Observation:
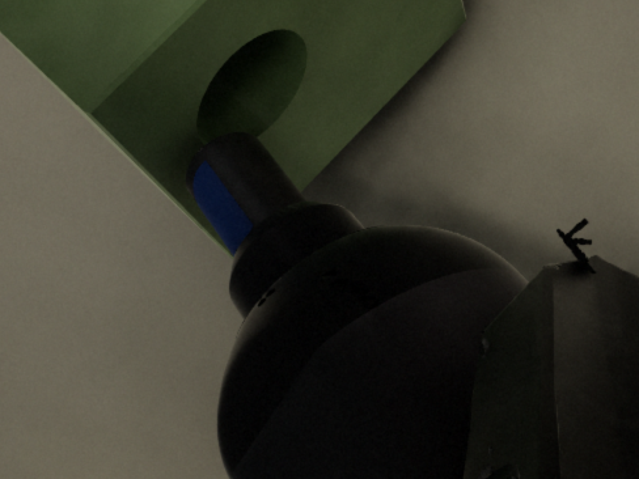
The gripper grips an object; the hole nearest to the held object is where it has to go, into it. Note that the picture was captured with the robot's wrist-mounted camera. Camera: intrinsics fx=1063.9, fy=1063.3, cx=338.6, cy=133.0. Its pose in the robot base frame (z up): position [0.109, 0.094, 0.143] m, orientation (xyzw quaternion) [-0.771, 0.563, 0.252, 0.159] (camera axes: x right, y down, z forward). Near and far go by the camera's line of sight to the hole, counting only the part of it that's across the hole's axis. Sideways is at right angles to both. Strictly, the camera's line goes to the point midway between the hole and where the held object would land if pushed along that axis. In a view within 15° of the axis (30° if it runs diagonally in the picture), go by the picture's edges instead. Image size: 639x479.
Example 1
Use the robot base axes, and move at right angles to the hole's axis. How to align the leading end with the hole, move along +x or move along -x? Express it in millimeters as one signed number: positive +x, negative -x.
7.9

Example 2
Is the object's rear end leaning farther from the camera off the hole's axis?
no

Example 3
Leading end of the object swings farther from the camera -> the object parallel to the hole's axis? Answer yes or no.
no

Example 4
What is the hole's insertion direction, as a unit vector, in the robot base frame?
[0.28, 0.96, 0.00]

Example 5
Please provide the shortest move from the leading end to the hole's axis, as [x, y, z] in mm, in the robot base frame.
[7.9, -2.3, -3.7]

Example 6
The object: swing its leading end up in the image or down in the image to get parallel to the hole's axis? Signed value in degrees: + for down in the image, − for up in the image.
9

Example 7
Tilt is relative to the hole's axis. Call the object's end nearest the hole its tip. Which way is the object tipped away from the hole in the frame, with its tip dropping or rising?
rising

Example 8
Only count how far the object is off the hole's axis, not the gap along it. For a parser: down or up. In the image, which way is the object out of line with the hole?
down

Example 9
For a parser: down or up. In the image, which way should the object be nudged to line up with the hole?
up

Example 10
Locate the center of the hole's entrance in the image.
[253, 91]

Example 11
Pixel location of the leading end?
[222, 163]

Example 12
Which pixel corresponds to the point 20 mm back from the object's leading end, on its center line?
[309, 280]

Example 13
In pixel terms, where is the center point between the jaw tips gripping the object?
[483, 460]

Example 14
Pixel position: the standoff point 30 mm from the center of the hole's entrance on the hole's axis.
[435, 243]

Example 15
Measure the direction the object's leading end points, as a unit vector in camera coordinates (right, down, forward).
[-0.54, -0.62, 0.57]

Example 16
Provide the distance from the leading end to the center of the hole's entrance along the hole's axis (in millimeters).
3.1

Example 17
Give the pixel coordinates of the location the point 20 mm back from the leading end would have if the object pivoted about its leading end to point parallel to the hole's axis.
[338, 267]

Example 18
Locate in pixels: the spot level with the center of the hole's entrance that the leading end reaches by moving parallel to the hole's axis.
[205, 148]

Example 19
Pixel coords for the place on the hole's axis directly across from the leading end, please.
[270, 105]
